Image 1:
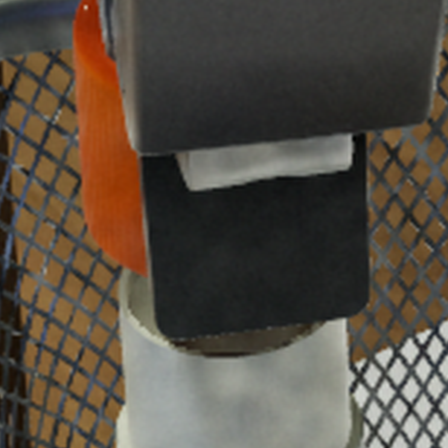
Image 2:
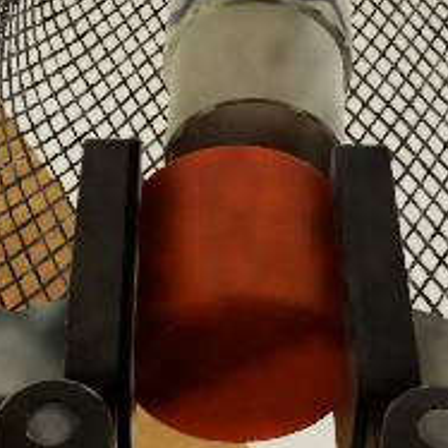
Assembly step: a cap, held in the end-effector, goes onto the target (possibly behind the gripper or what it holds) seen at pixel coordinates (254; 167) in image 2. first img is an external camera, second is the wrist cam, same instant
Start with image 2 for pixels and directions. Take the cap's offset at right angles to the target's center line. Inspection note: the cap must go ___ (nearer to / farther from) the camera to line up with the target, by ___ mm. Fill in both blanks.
Nearer to, 1 mm
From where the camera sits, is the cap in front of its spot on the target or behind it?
behind
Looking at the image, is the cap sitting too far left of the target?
Yes
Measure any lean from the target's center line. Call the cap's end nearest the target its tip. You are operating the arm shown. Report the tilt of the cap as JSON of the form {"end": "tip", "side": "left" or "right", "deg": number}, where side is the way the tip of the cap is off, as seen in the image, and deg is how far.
{"end": "tip", "side": "left", "deg": 3}
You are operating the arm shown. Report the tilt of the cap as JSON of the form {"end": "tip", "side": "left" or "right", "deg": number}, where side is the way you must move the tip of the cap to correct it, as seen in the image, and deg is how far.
{"end": "tip", "side": "right", "deg": 3}
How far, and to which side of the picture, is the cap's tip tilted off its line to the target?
3° to the left
